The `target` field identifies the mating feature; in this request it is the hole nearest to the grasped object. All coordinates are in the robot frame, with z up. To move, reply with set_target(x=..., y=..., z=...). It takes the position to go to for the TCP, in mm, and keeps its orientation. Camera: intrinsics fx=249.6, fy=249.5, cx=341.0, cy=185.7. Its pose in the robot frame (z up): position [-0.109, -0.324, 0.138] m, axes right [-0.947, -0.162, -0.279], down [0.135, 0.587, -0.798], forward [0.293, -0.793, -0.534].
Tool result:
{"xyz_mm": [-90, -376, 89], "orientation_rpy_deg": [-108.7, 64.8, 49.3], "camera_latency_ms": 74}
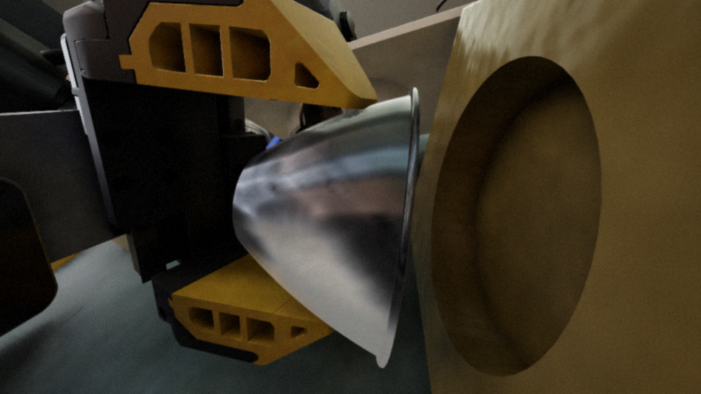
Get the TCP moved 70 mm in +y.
set_target(x=-90, y=-306, z=89)
